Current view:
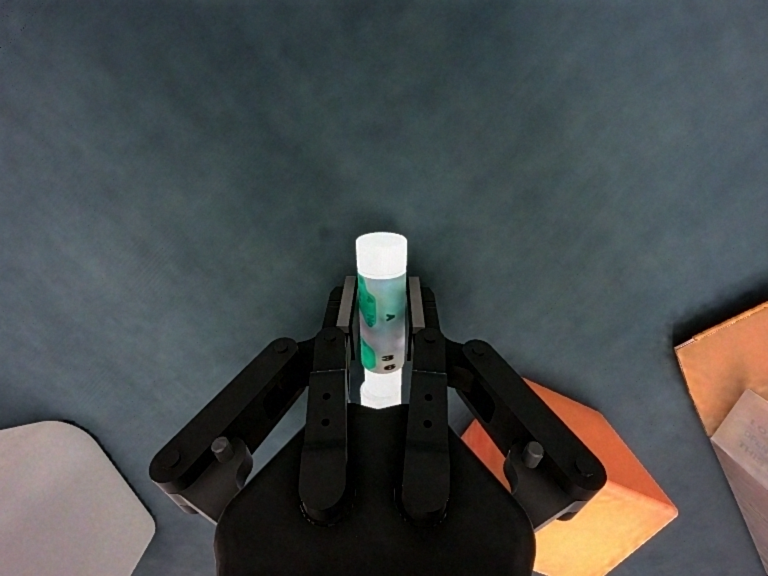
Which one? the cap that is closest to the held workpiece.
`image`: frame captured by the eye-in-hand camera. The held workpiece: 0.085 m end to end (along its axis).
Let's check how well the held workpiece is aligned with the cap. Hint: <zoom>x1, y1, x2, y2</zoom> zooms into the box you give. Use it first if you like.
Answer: <zoom>320, 230, 510, 420</zoom>
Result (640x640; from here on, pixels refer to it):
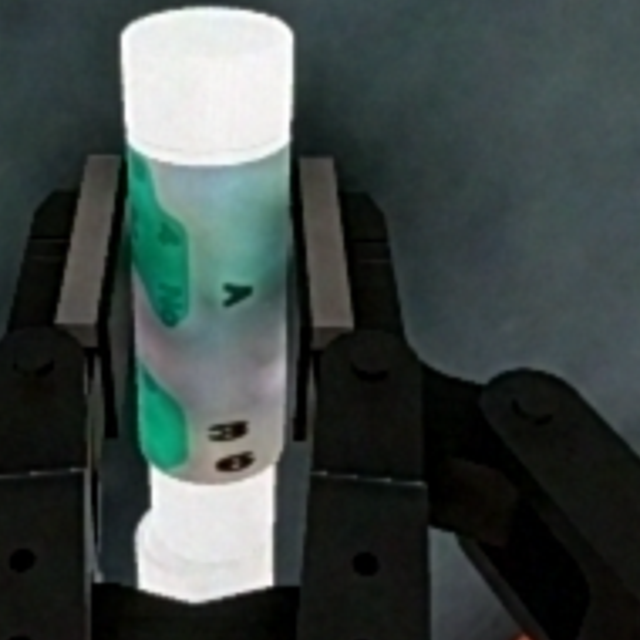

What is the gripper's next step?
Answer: Swing the held workpiece's tail end 4 deg farther from the camera, pivoting on its leading end. Move the held workpiece 1.7 mm left and 4.8 mm farther from the camera. Then slide it straight in.
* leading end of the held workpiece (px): [213, 519]
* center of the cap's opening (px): [203, 532]
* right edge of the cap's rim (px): [263, 529]
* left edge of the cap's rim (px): [144, 535]
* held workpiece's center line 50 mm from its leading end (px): [209, 256]
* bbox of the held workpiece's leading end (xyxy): [153, 479, 273, 562]
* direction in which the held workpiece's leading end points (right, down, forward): [0.01, 0.90, 0.43]

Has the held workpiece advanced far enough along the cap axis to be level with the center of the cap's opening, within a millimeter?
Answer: no
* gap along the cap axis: 6.5 mm
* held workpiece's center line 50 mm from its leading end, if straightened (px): [202, 247]
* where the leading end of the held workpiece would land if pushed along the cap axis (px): [214, 550]
